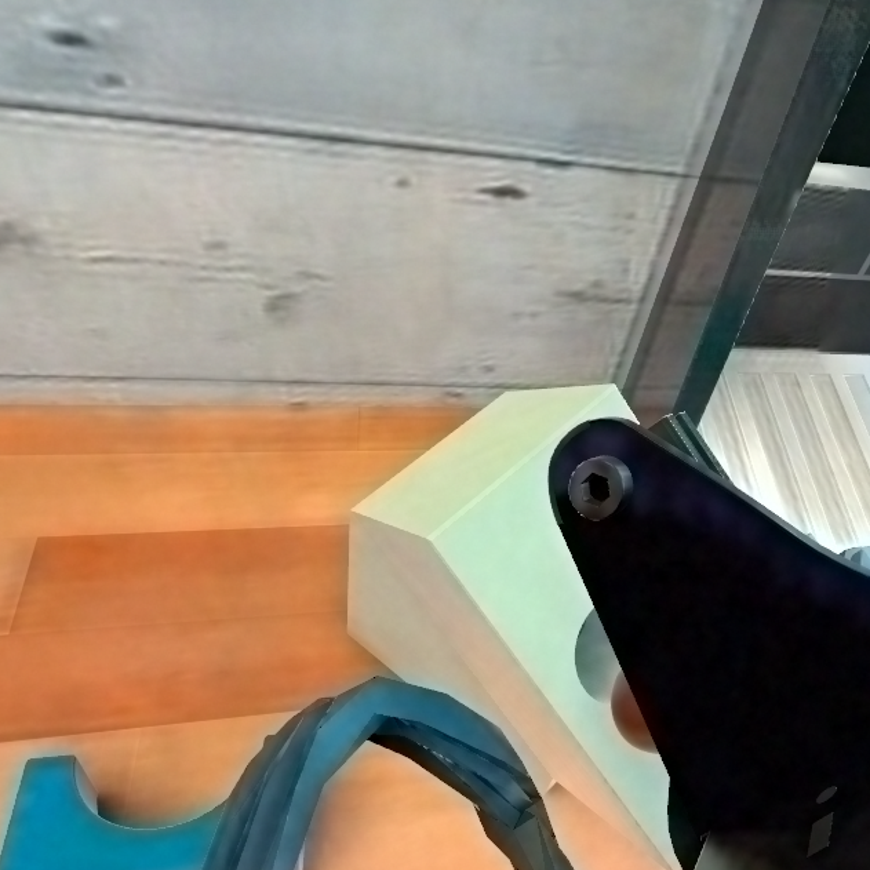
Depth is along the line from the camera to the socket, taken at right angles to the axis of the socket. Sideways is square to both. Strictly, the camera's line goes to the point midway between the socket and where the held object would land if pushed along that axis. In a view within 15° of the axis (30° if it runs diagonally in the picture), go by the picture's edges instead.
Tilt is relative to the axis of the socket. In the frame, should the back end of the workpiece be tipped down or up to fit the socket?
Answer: down
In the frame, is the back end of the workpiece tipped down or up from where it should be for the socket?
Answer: up
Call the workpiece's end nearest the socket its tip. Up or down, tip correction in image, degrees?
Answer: Up 23°
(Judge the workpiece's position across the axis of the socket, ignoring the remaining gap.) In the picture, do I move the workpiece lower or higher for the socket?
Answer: Move it higher in the picture.
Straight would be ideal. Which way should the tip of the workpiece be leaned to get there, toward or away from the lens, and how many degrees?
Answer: Away from the lens, 6°
